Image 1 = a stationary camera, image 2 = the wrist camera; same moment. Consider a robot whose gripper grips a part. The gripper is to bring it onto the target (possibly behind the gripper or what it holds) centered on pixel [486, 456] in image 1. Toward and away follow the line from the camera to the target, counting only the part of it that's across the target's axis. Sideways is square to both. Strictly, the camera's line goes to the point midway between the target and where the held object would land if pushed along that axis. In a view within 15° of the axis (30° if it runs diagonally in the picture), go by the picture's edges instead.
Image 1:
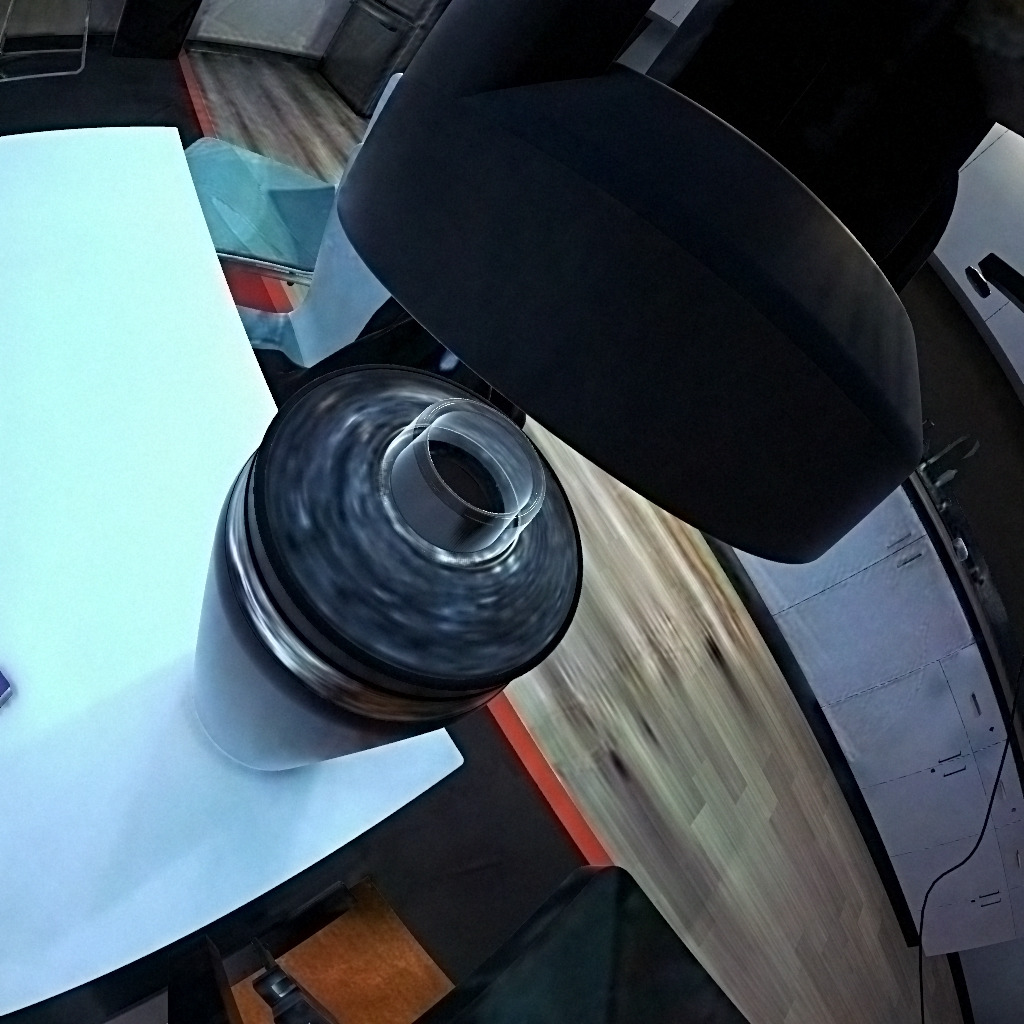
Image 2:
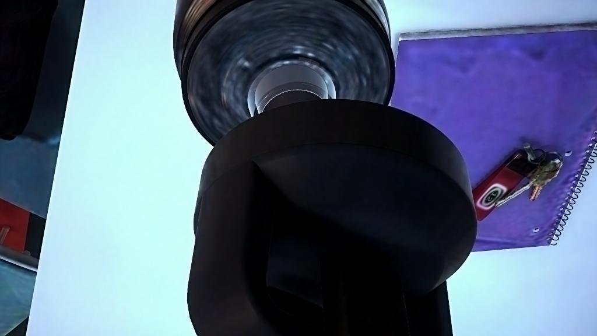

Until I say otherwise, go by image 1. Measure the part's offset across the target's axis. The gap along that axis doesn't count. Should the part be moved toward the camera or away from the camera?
away from the camera

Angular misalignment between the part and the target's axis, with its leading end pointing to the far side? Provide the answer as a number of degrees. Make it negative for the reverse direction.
-8
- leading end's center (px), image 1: (616, 325)
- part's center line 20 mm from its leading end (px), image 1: (711, 206)
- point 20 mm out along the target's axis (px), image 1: (552, 388)
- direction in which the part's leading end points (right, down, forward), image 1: [-0.52, 0.63, 0.58]
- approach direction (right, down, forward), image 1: [-0.55, 0.47, 0.69]
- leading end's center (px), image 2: (333, 197)
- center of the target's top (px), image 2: (295, 119)
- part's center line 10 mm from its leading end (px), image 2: (333, 225)
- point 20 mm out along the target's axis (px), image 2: (302, 158)
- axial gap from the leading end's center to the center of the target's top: 38.0 mm
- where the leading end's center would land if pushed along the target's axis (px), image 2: (315, 118)
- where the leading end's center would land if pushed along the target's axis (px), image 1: (468, 476)

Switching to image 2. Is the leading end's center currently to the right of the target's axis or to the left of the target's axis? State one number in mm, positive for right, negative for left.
+6.8
